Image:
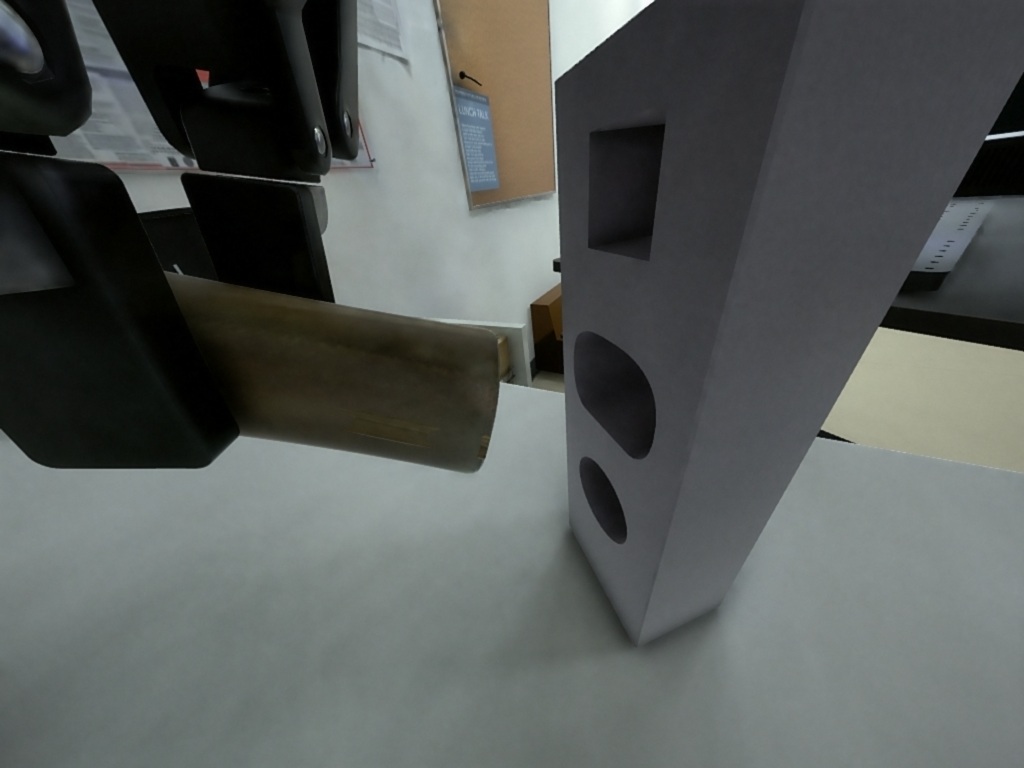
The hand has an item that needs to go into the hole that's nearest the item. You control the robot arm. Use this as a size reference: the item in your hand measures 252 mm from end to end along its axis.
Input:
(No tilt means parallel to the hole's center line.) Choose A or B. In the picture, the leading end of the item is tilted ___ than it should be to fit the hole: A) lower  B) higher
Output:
A

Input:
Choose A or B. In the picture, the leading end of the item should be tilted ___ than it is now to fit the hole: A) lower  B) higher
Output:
B

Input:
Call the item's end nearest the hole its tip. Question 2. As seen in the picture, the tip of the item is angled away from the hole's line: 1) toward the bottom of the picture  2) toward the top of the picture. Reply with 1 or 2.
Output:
1

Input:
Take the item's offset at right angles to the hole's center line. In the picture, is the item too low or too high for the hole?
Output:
It's too high in the picture.

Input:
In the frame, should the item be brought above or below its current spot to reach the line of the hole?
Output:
Below

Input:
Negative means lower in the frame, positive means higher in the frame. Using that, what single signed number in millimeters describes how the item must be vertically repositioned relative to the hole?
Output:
-6.6 mm

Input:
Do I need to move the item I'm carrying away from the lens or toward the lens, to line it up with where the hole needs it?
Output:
I need to move it away from the lens.

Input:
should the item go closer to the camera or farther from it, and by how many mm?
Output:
farther from the camera, 4.6 mm
